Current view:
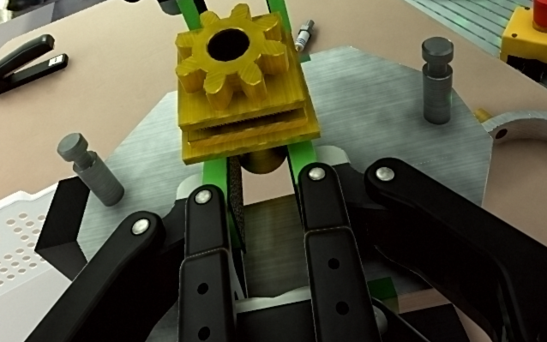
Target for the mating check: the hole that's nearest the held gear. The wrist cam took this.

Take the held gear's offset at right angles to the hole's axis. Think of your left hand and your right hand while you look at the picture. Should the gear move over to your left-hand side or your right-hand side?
It should move over to the right-hand side.
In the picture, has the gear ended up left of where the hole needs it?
Yes
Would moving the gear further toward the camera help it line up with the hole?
Yes
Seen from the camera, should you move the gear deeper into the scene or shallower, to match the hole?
Shallower
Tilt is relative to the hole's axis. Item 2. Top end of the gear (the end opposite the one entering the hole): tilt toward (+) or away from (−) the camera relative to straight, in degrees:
12°
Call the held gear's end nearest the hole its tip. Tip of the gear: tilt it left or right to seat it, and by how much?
Right by 2°
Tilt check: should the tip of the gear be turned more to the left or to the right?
right
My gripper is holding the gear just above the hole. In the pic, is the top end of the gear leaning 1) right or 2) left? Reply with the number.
1
